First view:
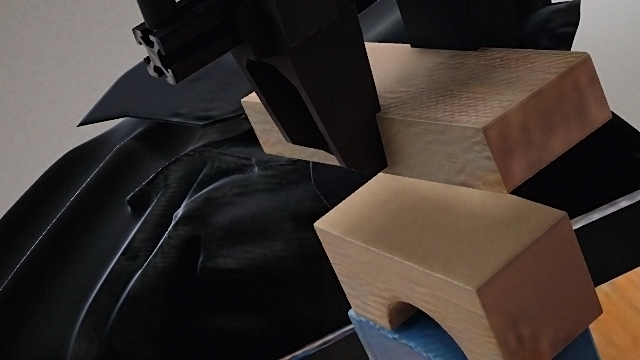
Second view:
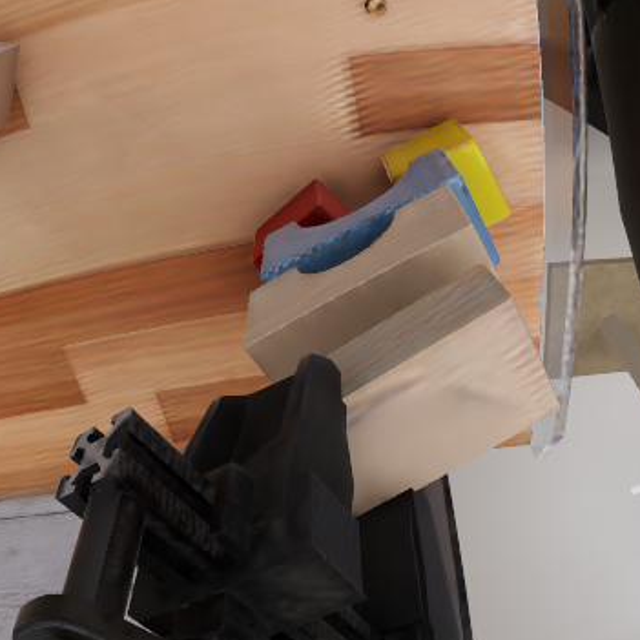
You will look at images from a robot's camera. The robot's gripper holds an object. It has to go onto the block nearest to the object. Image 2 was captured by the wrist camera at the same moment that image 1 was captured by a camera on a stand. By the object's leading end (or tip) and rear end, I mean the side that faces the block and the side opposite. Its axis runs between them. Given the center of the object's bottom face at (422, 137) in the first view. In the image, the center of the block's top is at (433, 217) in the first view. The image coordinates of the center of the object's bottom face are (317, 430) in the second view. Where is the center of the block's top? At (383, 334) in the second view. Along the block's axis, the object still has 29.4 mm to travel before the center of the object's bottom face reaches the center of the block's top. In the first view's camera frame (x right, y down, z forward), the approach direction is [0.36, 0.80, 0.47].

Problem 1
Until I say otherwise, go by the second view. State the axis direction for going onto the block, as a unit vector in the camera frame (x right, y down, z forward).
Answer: [0.02, -0.69, 0.72]
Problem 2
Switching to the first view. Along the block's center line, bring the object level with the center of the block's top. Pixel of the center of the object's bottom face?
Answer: (466, 245)
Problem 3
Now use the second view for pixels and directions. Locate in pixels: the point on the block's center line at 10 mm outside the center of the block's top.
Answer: (388, 357)
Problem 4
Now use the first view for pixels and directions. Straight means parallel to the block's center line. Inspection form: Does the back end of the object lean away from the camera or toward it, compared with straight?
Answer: The back end leans 8° away from the camera.
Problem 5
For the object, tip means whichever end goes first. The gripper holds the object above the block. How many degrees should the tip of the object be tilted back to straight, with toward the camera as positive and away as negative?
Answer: -8°
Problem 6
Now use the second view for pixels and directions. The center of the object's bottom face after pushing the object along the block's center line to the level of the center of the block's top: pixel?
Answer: (314, 352)
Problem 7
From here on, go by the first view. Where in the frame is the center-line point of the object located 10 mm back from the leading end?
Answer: (405, 96)
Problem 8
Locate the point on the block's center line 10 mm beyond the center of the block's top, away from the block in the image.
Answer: (418, 183)
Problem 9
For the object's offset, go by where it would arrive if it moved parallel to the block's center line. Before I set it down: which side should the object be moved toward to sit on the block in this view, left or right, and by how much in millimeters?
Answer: Left, 4.6 millimeters
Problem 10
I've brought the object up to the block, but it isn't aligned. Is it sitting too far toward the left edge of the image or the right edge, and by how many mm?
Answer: The right edge, 4.6 mm
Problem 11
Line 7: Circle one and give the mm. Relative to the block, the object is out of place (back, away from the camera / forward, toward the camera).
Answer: Forward, toward the camera, 16.6 mm
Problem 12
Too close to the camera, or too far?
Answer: Too close.
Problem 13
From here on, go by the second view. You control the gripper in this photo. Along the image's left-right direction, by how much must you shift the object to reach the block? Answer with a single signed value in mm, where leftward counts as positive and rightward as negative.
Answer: -17.0 mm
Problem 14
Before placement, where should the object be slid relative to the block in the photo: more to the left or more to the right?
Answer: It should be slid more to the right.
